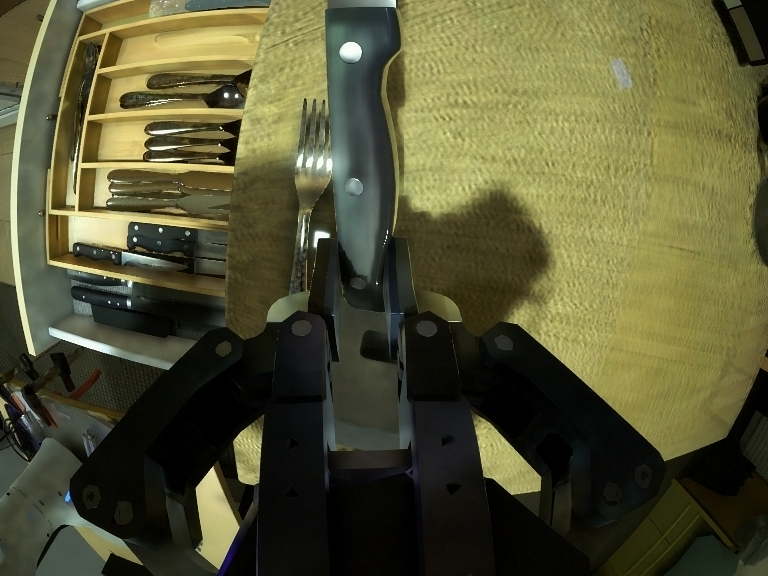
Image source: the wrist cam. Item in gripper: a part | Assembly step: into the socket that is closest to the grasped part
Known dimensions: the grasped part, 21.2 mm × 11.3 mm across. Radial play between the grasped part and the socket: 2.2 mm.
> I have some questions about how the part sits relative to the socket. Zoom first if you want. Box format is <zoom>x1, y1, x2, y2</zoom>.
<zoom>180, 90, 500, 410</zoom>
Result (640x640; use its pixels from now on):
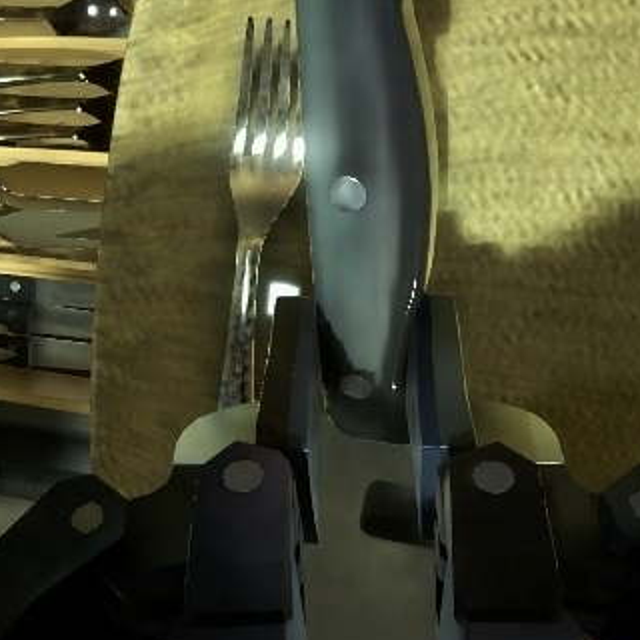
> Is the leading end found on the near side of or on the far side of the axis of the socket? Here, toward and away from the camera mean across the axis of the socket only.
far side
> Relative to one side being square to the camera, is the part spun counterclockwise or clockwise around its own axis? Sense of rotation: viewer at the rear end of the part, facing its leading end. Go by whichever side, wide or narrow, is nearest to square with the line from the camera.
clockwise
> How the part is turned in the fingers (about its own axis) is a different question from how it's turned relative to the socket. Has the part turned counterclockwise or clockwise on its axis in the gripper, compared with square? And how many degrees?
clockwise, 14 degrees
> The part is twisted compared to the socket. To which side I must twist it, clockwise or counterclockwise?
Counterclockwise
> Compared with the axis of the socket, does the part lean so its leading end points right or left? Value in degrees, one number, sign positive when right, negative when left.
8
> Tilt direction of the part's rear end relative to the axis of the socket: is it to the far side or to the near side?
far side
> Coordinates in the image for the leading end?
[382, 428]
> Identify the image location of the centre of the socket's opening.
[416, 516]
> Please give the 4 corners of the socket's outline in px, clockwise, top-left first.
[368, 477], [473, 498], [467, 555], [356, 533]
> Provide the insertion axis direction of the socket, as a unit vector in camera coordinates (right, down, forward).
[-0.14, 0.64, 0.75]
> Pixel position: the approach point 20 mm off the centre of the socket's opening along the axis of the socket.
[431, 467]
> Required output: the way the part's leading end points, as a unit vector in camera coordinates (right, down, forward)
[-0.01, 0.71, 0.70]
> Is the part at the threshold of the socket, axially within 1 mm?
no
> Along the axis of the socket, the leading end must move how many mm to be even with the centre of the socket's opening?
24 mm
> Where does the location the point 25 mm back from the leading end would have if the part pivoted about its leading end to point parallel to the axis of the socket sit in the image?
[398, 342]
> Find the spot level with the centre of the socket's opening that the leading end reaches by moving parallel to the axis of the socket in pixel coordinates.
[370, 489]
